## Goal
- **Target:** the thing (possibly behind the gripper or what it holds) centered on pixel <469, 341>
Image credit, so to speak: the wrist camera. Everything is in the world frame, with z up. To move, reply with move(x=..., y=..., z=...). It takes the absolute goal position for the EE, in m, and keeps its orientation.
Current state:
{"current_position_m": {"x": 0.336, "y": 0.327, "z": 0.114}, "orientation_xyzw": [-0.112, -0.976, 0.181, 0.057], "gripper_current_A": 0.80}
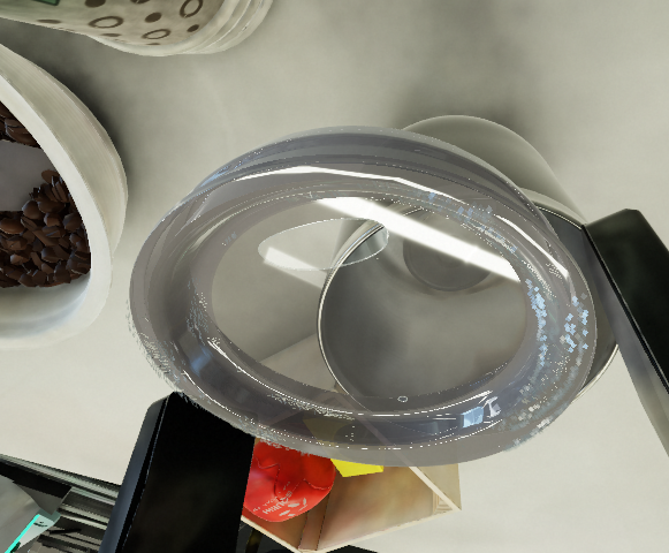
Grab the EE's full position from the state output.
{"x": 0.336, "y": 0.327, "z": 0.114}
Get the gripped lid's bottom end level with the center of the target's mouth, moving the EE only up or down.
move(x=0.336, y=0.327, z=0.104)
